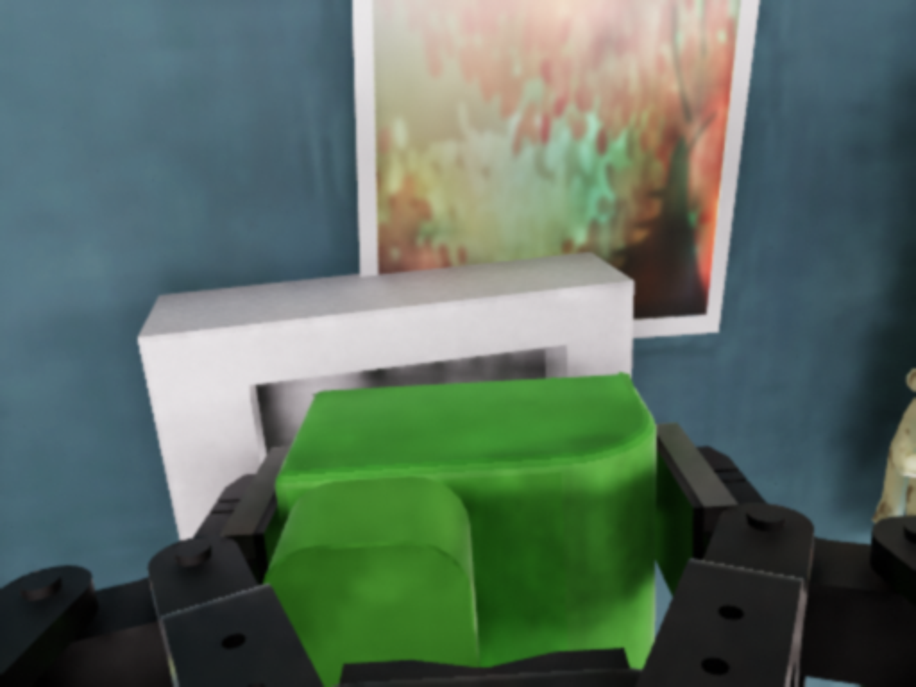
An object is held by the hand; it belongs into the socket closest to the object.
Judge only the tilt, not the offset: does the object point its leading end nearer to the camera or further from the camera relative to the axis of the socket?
further
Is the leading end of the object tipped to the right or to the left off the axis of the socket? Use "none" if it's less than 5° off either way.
right
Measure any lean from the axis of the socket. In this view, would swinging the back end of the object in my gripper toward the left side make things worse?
Yes
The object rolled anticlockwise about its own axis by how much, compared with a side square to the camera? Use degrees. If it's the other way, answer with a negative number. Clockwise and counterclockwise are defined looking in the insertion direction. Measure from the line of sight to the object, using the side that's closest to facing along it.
0
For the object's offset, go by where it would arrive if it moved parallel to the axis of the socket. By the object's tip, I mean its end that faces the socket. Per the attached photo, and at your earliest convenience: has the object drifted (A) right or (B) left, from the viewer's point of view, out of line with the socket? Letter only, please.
A
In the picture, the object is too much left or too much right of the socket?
Too much right
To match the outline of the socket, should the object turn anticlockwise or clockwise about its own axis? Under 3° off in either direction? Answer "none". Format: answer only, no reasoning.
none
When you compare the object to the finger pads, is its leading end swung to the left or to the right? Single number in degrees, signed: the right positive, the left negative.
0
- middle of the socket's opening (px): [424, 503]
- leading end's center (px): [479, 521]
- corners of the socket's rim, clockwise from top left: [248, 385], [567, 344], [569, 600], [291, 651]
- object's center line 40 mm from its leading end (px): [486, 646]
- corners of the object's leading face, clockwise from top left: [312, 390], [628, 370], [629, 638], [346, 655]
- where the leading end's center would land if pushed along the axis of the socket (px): [470, 498]
